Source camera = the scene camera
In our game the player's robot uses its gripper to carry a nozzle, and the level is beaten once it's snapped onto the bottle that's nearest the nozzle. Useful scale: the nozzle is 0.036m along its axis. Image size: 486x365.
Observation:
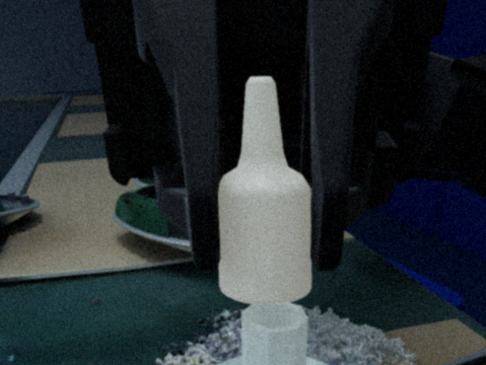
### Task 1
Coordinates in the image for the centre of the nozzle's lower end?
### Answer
(265, 284)

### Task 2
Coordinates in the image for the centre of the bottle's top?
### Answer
(274, 314)

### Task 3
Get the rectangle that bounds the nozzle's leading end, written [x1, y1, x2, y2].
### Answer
[219, 267, 311, 305]

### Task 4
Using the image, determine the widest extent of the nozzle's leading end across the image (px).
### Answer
92

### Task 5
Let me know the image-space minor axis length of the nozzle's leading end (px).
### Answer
38

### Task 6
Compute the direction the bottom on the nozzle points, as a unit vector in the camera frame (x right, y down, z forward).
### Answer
[0.02, 0.93, 0.36]

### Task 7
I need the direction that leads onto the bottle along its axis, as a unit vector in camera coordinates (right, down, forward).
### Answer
[0.03, 0.92, 0.39]

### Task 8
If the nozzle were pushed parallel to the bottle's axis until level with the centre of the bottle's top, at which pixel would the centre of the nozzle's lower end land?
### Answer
(265, 319)

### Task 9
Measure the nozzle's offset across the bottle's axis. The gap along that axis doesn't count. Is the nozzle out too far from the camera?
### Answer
No

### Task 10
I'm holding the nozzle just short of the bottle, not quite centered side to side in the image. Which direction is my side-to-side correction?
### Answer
Rightward.

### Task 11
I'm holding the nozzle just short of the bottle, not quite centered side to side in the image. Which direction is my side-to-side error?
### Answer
Leftward.

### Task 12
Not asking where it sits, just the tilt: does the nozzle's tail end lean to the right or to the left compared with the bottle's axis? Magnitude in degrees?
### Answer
0.8 degrees right

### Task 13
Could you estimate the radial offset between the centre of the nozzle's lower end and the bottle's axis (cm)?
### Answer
0.25
